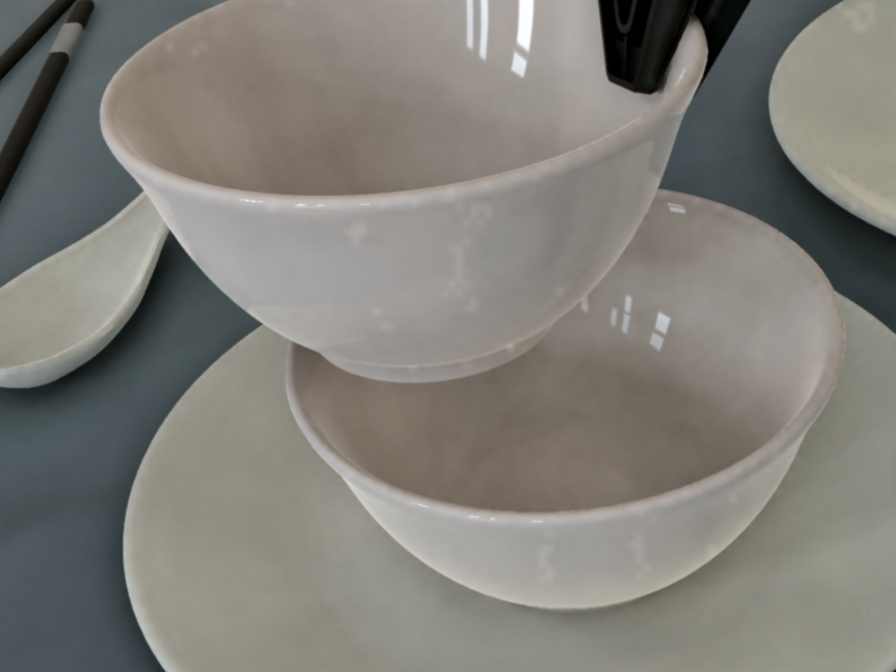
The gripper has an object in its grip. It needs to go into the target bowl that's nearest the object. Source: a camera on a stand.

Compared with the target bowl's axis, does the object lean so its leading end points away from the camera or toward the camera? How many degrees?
toward, 5°

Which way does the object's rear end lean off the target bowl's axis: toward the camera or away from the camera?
away

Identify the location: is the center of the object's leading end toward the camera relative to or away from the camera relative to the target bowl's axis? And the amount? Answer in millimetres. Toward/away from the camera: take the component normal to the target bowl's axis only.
away, 3.7 mm

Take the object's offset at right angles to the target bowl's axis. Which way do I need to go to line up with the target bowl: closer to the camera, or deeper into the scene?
Closer to the camera.

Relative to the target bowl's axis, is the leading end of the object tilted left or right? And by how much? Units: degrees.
left, 1°
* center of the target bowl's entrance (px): [559, 330]
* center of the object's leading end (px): [434, 313]
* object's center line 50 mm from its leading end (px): [403, 84]
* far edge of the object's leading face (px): [429, 253]
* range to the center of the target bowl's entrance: 34.0 cm
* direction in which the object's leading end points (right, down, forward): [0.11, 0.84, 0.53]
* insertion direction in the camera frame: [0.13, 0.79, 0.59]
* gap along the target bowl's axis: 5.4 mm
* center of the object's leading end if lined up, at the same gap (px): [557, 308]
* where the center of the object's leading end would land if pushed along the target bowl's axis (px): [437, 335]
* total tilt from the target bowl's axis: 5°
